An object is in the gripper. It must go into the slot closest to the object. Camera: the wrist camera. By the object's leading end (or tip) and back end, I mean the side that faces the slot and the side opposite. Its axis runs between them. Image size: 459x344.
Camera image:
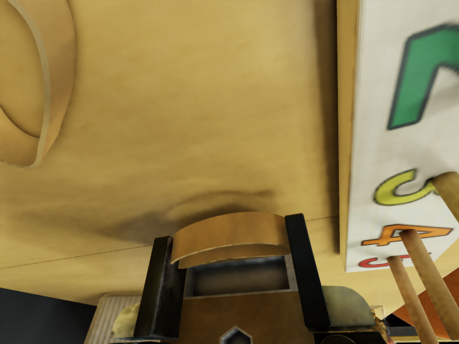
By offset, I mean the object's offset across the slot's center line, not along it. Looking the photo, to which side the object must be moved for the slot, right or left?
Left
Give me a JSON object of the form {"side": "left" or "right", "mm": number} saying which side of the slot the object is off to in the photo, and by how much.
{"side": "right", "mm": 9}
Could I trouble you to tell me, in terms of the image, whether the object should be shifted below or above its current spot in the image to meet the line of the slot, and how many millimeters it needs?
Below, 4 mm
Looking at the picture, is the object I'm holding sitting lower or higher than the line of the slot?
higher
